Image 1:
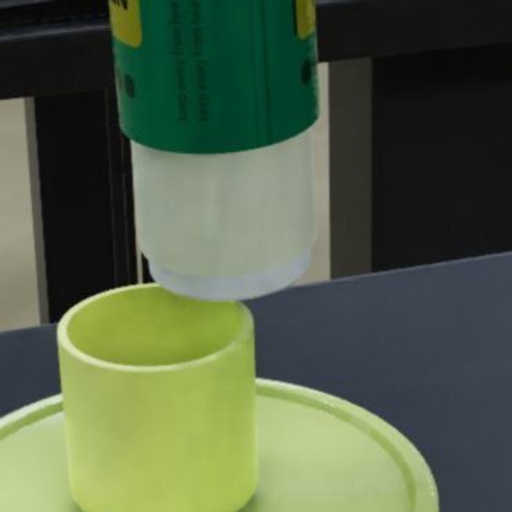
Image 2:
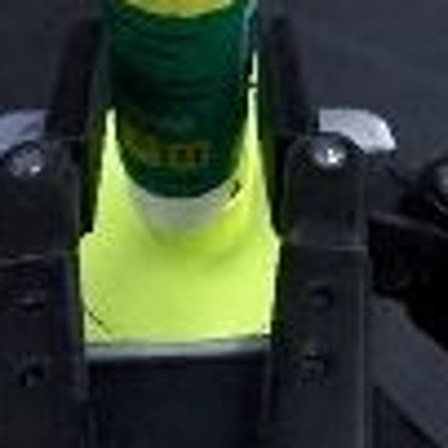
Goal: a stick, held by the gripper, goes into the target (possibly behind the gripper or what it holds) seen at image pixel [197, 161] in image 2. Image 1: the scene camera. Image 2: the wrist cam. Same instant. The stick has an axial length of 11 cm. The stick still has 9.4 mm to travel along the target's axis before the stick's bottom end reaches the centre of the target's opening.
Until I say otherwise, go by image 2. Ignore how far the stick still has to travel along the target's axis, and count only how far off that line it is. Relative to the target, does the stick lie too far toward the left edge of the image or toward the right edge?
It lies too far toward the left edge.

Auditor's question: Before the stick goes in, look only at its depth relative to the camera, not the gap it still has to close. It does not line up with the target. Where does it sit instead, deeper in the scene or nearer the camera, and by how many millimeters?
Nearer the camera, 11.2 mm

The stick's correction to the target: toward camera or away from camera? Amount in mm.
Away from camera, 11.2 mm.

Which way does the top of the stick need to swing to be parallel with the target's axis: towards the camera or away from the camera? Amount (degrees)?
Towards, 1.3°
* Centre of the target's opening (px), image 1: [155, 325]
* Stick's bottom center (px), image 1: [230, 267]
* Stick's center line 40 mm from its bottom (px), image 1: [212, 19]
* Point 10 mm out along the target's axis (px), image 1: [151, 267]
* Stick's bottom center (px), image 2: [181, 186]
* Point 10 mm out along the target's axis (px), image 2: [197, 143]
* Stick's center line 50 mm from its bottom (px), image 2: [181, 79]
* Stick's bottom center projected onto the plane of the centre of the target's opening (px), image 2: [181, 202]
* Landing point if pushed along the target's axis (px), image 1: [232, 322]
